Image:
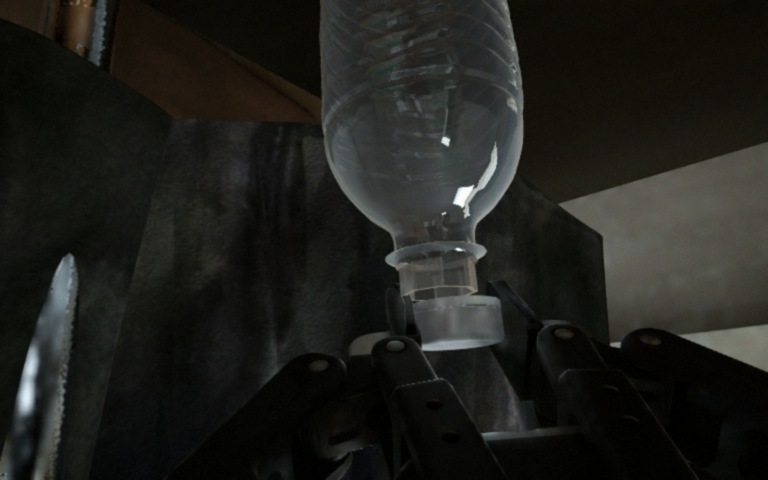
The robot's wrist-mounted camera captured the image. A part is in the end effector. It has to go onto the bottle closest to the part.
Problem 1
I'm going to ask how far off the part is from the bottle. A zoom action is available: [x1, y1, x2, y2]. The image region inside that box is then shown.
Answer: [350, 250, 510, 410]
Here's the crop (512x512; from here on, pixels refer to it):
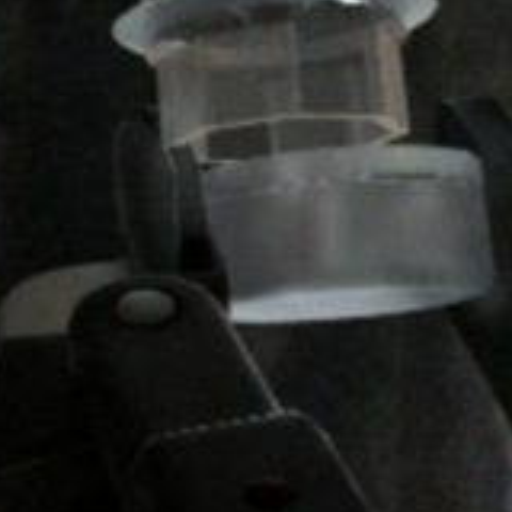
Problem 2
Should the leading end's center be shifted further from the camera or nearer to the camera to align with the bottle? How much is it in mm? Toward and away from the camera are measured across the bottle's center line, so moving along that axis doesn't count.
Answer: 3 mm nearer
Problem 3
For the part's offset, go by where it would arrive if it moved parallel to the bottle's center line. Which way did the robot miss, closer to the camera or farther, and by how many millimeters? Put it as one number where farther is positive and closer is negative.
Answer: +3 mm
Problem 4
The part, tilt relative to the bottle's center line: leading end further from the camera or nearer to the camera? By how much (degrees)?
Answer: 0°
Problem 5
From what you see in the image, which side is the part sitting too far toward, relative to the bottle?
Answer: The right
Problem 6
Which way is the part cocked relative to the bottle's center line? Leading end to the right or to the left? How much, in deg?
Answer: 0°
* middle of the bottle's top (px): (287, 140)
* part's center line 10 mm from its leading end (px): (339, 281)
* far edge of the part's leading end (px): (328, 200)
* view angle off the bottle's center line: 79°
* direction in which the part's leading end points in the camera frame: [-0.07, -0.95, 0.31]
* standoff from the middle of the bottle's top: 3 mm
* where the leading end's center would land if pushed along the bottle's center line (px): (324, 143)
